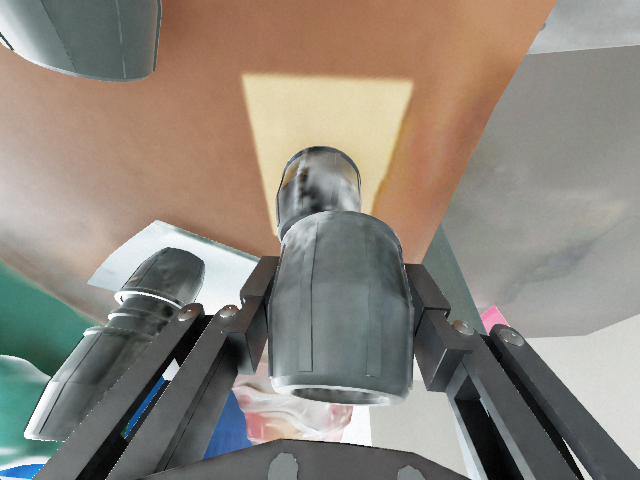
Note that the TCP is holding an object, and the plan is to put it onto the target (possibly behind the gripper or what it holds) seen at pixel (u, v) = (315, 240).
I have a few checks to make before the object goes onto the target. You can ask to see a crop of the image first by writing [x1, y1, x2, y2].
[180, 130, 520, 470]
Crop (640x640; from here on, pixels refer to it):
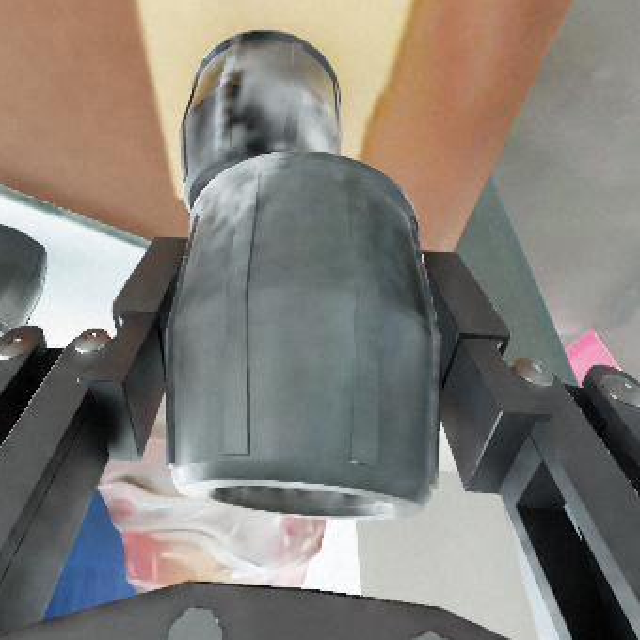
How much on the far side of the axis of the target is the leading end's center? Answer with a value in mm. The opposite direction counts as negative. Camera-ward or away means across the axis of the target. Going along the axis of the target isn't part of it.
-4
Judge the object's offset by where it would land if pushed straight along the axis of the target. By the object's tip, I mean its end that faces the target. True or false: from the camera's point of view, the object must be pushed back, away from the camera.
True
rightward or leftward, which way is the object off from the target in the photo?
rightward
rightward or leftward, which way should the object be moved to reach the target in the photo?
leftward
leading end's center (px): x=300, y=235
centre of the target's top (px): x=254, y=208
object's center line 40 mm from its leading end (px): x=298, y=452
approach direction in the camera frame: [0.06, -0.73, 0.68]
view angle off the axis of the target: 47.5°
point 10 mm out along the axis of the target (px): x=251, y=241
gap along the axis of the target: 11 mm
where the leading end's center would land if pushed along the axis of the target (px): x=300, y=198
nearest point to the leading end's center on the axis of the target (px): x=250, y=245
